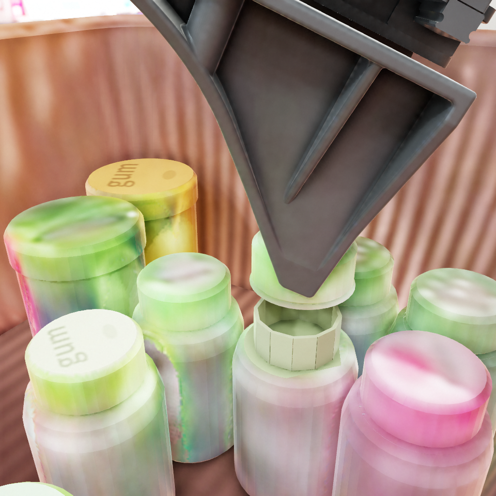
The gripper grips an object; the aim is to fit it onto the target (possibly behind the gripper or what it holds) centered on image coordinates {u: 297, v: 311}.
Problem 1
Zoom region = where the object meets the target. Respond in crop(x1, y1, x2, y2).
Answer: crop(220, 210, 390, 380)
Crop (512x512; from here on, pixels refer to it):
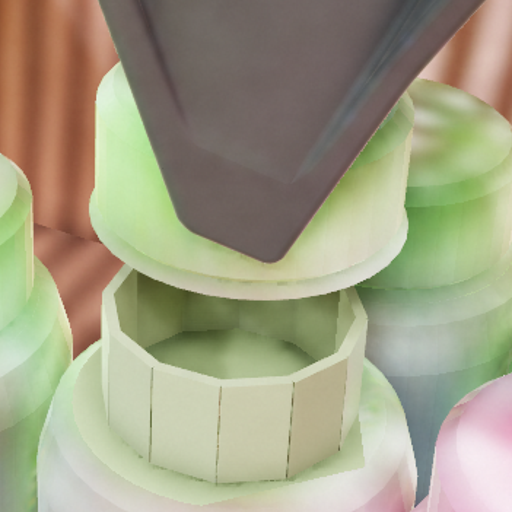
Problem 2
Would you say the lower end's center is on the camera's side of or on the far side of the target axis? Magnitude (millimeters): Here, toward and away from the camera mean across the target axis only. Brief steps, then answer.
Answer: Lower end at [247, 209], target at [233, 305]
Gap along the axis ≈ 8.0 mm
Pushed straight on, it lands at [244, 264]
Its miss has a component of 42.0 px away from the camera
Scale that way ≈ 4.57 px/mm
Offset = 42.0 / 4.57 = 9.2 mm
Answer: far side, 9.2 mm
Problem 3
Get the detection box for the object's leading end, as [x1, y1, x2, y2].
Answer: [88, 133, 407, 300]
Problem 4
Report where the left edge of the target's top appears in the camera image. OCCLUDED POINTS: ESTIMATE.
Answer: [101, 296]
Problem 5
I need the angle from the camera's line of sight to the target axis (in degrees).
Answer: 55°
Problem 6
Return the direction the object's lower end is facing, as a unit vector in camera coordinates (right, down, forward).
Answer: [0.00, 0.88, 0.47]
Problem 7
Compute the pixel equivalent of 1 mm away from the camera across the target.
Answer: 4.8
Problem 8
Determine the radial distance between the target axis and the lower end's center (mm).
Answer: 9.3 mm
